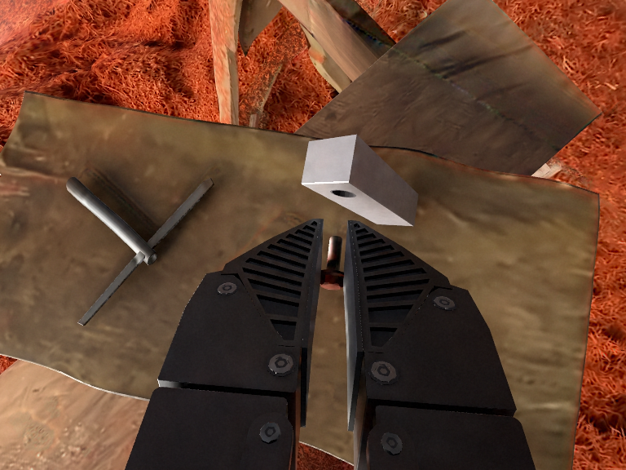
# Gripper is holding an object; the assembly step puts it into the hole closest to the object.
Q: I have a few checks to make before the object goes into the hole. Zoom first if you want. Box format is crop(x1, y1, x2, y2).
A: crop(300, 160, 450, 310)
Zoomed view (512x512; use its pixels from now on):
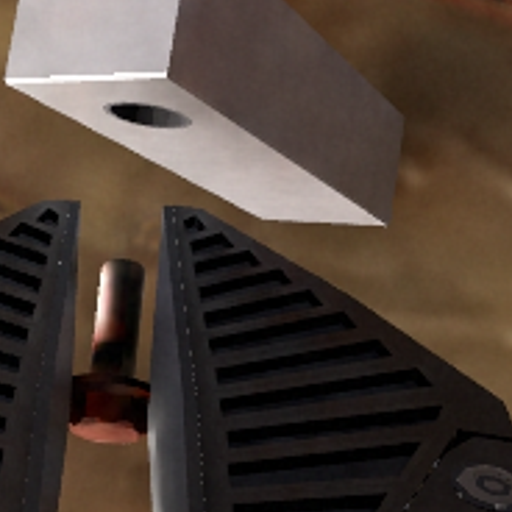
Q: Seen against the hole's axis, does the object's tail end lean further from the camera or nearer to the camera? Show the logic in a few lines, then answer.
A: If it were straight, the object would be seen about 83° from end-on
It's seen about 64° from end-on
Its tail end leans 83 - 64 = 19° nearer to the camera, so its leading end points further from the camera
=> Nearer
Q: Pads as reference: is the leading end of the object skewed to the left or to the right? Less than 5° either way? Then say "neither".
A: neither
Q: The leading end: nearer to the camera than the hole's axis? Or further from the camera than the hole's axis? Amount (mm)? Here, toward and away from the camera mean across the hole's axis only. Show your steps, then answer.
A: Leading end at (124, 266), hole at (147, 115)
Gap along the axis ≈ 18.0 mm
Pushed straight in, it lands at (146, 132)
Its miss has a component of 16.1 px further from the camera
Scale that way ≈ 1.98 px/mm
Offset = 16.1 / 1.98 = 8.1 mm
=> 8.1 mm further
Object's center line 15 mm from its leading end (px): (115, 375)
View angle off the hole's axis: 75°
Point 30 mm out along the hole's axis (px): (107, 356)
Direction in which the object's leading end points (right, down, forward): [0.11, -0.89, 0.43]
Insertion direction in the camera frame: [0.17, -0.98, 0.11]
